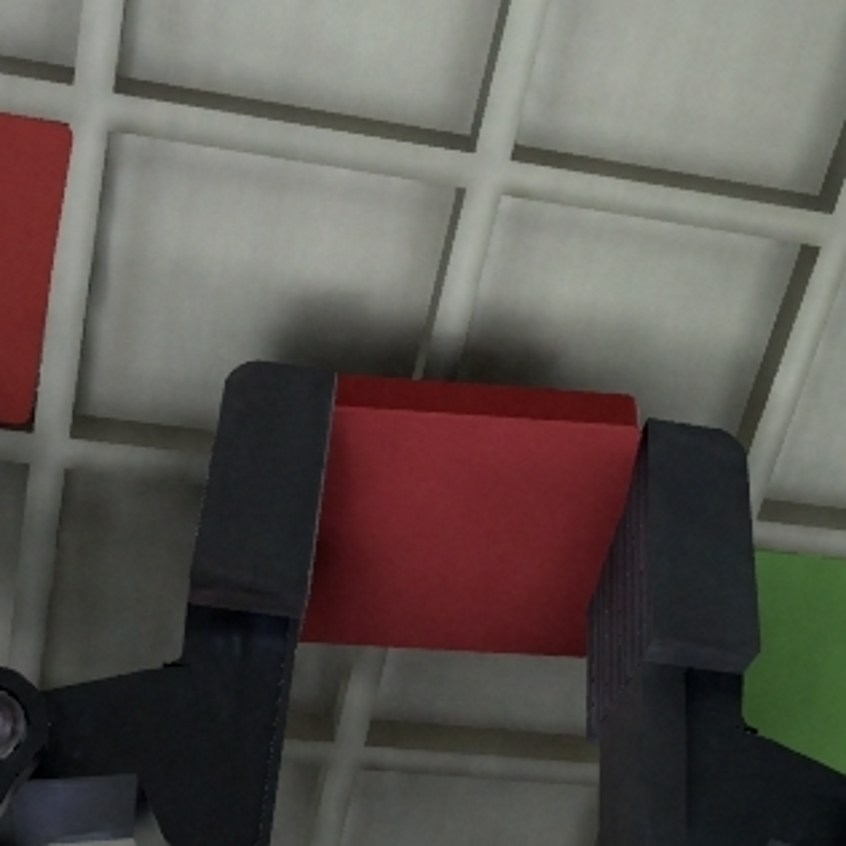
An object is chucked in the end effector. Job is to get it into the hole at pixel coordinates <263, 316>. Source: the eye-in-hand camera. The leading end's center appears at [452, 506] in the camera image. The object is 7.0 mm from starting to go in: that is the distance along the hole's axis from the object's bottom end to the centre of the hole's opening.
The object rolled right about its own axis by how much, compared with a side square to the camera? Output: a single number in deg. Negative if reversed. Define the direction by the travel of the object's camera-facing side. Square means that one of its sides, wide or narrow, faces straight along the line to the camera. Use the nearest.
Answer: 4
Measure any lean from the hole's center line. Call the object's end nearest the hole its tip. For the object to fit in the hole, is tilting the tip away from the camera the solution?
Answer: Yes
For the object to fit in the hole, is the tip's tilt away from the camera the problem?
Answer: No
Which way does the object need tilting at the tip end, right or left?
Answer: Left
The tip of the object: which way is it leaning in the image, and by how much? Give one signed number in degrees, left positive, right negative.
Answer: -7°
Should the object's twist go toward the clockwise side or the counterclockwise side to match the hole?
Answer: clockwise
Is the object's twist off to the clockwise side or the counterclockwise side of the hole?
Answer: counterclockwise
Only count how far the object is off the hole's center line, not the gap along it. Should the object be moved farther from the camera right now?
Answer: No
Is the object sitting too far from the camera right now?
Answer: Yes
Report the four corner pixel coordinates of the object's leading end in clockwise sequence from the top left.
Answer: [291, 370], [639, 395], [590, 623], [284, 606]
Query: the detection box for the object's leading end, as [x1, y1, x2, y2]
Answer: [284, 370, 639, 623]
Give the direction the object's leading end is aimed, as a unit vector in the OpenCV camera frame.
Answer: [-0.03, -0.60, 0.80]
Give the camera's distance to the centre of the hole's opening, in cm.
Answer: 12.1 cm
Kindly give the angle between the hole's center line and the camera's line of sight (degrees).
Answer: 29
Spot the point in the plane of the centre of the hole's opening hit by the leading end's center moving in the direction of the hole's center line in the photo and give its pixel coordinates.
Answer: [443, 457]
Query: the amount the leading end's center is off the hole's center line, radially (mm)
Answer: 19.8
